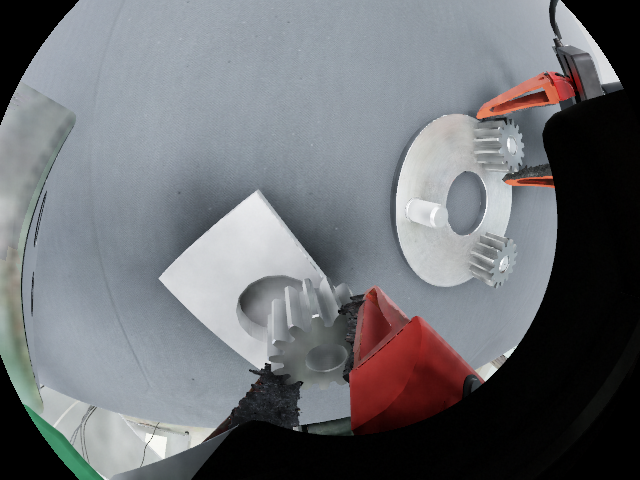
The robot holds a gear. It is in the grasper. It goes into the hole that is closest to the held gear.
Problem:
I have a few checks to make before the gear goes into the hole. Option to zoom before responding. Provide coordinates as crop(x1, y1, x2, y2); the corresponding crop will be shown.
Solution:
crop(120, 160, 400, 440)
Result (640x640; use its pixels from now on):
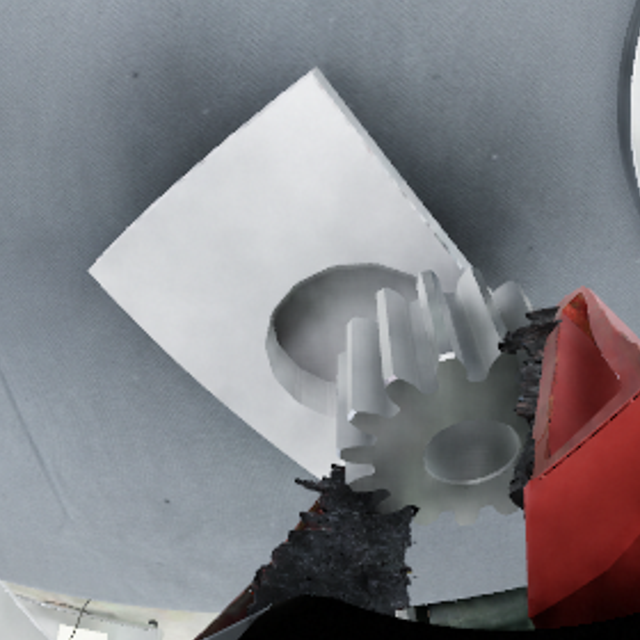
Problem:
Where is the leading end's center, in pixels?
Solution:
(447, 360)
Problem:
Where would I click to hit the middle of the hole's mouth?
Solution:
(360, 348)
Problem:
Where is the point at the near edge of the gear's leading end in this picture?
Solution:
(429, 268)
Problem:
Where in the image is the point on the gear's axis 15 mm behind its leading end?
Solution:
(460, 412)
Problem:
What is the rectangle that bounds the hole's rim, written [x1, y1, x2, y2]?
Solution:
[266, 263, 453, 419]
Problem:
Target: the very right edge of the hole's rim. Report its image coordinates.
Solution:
(452, 327)
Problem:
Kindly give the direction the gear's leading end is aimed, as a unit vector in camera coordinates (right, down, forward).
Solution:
[-0.17, -0.33, 0.93]
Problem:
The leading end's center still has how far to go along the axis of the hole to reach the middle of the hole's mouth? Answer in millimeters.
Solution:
19.1 mm
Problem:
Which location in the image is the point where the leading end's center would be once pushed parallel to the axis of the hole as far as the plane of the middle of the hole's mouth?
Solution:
(429, 313)
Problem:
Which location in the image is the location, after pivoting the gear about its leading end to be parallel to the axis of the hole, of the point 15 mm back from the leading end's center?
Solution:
(465, 407)
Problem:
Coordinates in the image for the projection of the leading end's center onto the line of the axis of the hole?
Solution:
(367, 400)
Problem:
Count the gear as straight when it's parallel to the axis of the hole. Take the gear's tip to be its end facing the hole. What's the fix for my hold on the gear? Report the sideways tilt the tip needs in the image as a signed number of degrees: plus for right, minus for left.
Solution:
-3.8°
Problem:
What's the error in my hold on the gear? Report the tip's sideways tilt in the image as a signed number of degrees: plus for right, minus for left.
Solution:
3.8°
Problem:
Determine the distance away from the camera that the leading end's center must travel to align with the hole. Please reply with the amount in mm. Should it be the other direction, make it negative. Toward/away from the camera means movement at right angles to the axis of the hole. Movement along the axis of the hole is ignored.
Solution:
+5.1
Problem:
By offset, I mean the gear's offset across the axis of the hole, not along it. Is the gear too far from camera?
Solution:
No
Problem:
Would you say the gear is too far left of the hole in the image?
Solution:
No
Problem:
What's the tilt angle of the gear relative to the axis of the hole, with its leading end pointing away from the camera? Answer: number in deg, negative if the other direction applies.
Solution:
-2.9
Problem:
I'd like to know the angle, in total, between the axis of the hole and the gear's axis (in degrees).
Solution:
4.8°
